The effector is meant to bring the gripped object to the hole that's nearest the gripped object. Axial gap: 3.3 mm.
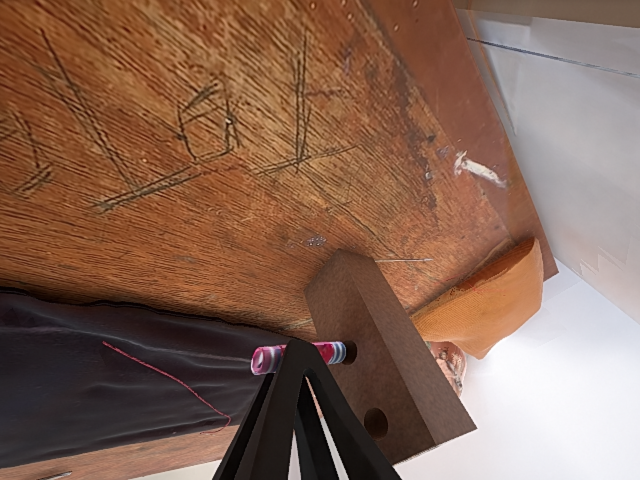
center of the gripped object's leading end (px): (338, 351)
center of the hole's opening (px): (347, 352)
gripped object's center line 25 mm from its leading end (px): (302, 355)
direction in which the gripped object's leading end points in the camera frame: [0.77, 0.18, 0.62]
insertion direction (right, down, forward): [0.79, 0.23, 0.57]
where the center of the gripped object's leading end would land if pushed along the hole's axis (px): (343, 351)

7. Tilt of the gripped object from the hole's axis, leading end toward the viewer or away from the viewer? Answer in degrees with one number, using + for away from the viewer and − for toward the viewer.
2

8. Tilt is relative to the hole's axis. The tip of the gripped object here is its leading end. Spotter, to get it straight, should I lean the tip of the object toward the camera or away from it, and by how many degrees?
Toward the camera, 2°

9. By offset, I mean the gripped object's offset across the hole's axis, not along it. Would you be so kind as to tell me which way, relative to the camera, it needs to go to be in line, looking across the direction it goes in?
Toward the camera

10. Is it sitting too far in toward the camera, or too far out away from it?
Too far out away from it

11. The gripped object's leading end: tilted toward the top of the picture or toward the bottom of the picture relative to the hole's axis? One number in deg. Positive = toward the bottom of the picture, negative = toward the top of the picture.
-4

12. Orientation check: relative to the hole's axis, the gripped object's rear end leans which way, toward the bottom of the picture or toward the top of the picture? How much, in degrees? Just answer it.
4° down
